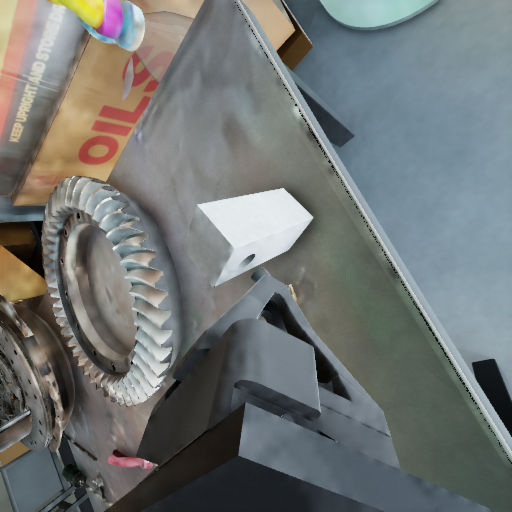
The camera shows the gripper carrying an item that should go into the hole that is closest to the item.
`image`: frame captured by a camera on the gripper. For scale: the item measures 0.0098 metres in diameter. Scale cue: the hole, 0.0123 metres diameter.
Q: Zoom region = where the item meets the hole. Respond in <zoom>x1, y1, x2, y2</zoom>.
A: <zoom>210, 210, 310, 310</zoom>
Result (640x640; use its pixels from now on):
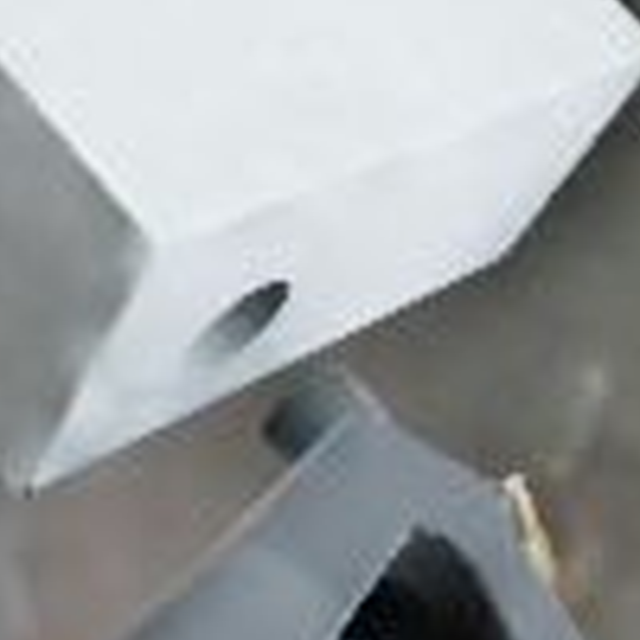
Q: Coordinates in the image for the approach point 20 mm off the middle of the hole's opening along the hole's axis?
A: [384, 504]
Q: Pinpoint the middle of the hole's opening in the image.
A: [235, 329]
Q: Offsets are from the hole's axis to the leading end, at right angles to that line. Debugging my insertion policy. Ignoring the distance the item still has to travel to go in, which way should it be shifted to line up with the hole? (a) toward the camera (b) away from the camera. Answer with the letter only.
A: a
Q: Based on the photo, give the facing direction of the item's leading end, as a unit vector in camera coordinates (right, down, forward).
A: [-0.64, -0.71, 0.30]
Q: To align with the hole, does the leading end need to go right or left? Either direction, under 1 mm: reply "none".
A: none
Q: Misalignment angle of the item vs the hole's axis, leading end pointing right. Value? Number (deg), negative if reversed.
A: -1
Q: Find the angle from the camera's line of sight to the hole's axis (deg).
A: 73
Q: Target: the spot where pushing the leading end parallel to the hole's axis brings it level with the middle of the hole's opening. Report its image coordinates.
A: [258, 350]
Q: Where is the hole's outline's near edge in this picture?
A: [220, 313]
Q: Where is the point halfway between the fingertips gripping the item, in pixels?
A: [395, 498]
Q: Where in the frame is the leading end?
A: [299, 398]
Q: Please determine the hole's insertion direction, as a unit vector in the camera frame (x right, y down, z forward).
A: [-0.63, -0.72, 0.29]
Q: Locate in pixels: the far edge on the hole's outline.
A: [248, 345]
